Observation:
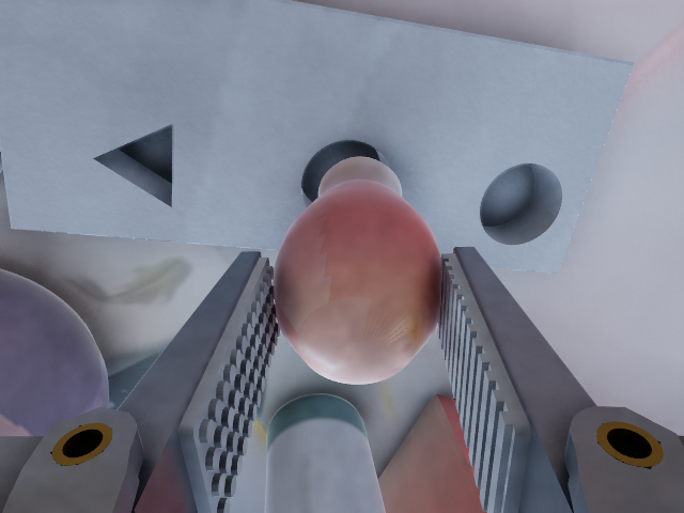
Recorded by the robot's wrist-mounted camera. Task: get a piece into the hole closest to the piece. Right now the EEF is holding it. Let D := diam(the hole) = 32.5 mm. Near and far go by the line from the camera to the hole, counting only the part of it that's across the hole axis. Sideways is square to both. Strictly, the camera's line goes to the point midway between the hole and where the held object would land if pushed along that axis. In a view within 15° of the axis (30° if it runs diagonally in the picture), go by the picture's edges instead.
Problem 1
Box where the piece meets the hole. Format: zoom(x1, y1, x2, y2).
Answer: zoom(270, 140, 580, 450)
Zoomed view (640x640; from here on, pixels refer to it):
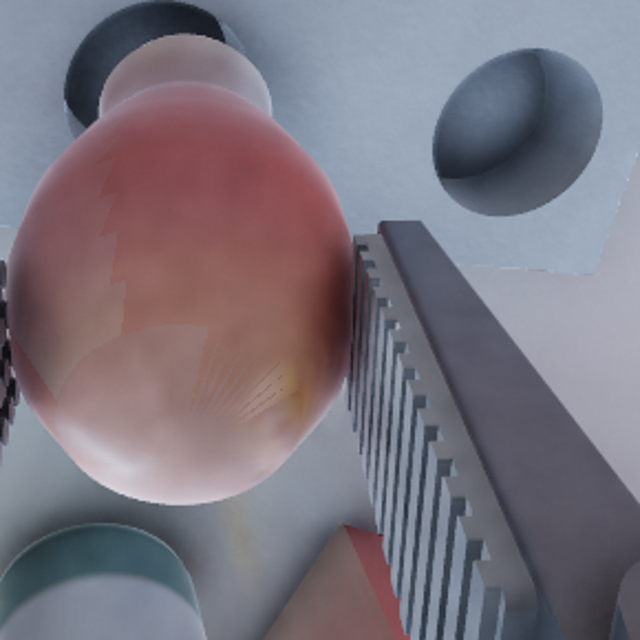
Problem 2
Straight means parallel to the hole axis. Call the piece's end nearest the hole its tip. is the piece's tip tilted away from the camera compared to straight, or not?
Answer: no
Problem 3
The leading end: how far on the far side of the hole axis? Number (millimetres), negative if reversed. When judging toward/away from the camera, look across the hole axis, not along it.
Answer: 1.7
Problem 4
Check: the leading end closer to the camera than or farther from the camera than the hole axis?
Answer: farther
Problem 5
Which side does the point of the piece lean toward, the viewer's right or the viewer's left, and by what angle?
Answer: The viewer's right, 14°
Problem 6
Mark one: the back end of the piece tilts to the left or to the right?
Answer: left
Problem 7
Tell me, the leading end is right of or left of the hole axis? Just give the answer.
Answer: right
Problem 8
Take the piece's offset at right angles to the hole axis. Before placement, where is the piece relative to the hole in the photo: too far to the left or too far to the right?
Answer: It's too far to the right.
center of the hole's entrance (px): (159, 96)
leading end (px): (185, 108)
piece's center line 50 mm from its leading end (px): (182, 296)
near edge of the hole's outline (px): (111, 13)
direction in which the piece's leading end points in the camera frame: [0.04, -0.57, 0.82]
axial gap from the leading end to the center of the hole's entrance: 7.4 mm
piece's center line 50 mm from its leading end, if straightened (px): (258, 229)
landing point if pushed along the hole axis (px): (177, 96)
